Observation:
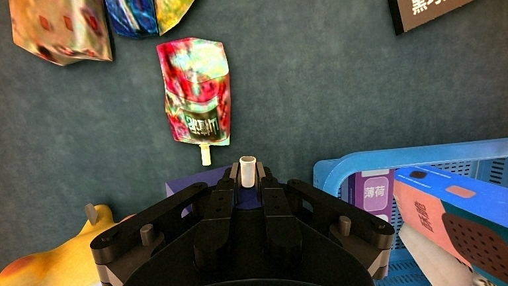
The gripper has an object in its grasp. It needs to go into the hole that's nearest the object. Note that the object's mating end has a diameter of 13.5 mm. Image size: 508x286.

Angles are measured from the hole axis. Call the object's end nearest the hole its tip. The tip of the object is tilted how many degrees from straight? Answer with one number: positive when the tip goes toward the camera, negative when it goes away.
-8°
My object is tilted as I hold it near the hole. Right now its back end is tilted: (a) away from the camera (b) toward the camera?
b
